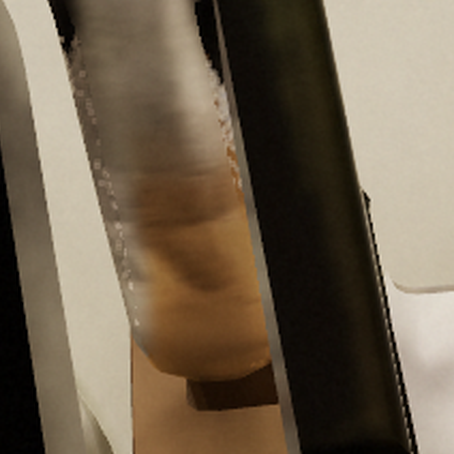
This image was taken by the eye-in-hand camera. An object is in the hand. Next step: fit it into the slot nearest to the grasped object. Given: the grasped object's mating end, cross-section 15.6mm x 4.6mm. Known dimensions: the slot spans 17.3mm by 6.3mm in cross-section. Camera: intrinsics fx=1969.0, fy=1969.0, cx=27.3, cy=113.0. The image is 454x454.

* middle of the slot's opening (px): [260, 382]
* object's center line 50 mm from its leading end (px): [184, 227]
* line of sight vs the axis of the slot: 33°
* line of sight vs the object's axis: 15°
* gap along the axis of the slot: 4.4 mm
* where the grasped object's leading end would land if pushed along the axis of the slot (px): [224, 388]
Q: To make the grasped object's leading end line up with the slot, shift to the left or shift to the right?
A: right
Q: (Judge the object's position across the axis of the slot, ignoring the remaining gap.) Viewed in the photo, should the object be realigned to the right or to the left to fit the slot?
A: Right
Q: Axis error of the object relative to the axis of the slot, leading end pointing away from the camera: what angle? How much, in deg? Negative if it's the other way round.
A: 19
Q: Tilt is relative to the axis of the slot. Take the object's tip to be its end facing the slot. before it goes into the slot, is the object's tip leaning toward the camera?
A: no
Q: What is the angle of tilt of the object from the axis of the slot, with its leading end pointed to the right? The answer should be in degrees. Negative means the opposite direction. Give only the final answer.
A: -1
